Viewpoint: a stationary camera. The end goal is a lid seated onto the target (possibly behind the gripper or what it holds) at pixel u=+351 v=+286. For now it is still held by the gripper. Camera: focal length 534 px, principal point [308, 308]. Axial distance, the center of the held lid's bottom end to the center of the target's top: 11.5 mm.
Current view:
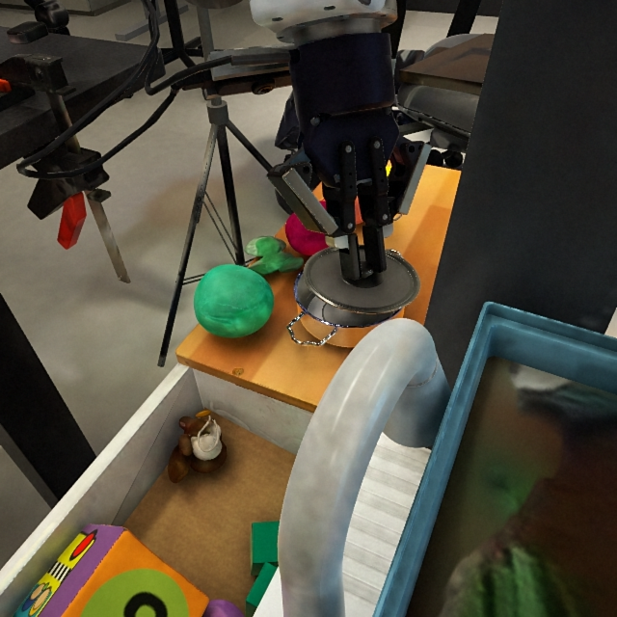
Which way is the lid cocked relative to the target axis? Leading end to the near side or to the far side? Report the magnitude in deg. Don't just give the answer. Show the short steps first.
If it were straight, the lid would be seen about 50° from end-on
It's seen about 55° from end-on
Its top leans 55 - 50 = 5° to the far side, so its leading end points to the near side
Answer: 5° to the near side
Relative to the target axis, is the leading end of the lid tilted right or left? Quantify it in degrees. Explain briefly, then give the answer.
Leading end at [361, 278]
10 mm back along its center line: [362, 268]
If it were straight, that would be at [361, 268]
The difference has a component of 1.1 px right
At about 1.21 px/mm, that's 1.1 / 1.21 = 0.9 mm
Its top leans asin(0.9 / 10) = 5° that way, so its leading end points left
Answer: 5° left
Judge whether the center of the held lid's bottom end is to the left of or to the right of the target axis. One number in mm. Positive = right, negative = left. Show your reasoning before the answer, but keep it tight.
Leading end at [361, 278], target at [351, 286]
Gap along the axis ≈ 11.5 mm
Pushed straight on, it lands at [360, 288]
Its miss has a component of 9.9 px right
Scale that way ≈ 1.17 px/mm
Offset = 9.9 / 1.17 = 8.5 mm
Answer: 8.5
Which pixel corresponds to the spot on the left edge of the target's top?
[293, 284]
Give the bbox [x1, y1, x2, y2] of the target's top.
[293, 252, 409, 327]
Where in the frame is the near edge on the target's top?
[349, 327]
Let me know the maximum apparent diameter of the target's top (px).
115
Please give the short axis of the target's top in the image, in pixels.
75
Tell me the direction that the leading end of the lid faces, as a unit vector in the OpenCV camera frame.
[-0.06, 0.78, 0.63]
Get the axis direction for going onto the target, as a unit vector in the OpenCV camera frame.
[0.03, 0.73, 0.68]
